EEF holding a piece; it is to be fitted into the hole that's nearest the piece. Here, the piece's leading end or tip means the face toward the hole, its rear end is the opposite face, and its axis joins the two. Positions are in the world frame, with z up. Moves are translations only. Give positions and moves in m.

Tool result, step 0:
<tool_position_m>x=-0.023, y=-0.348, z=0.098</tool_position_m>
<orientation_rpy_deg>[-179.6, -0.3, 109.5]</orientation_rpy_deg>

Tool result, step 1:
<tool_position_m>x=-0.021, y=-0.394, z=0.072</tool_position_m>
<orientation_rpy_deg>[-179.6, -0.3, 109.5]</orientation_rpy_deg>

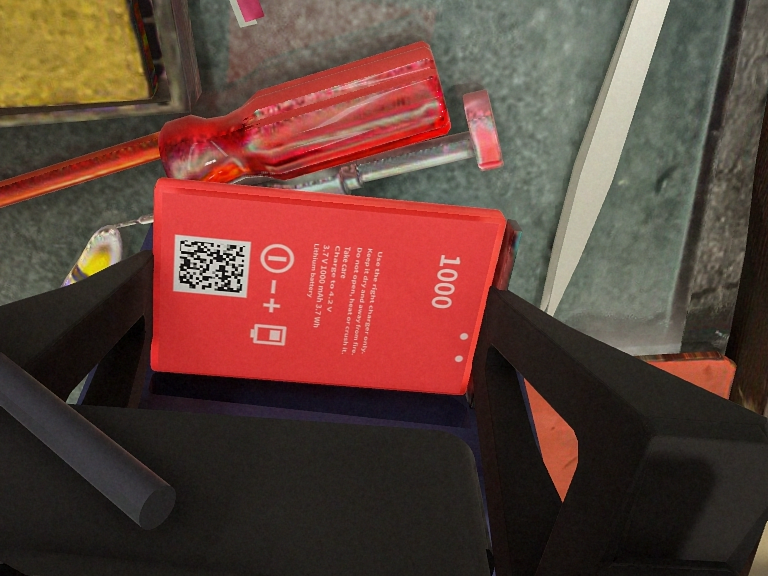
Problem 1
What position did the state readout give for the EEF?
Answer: x=-0.021, y=-0.394, z=0.072
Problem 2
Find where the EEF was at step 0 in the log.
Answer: x=-0.023, y=-0.348, z=0.098
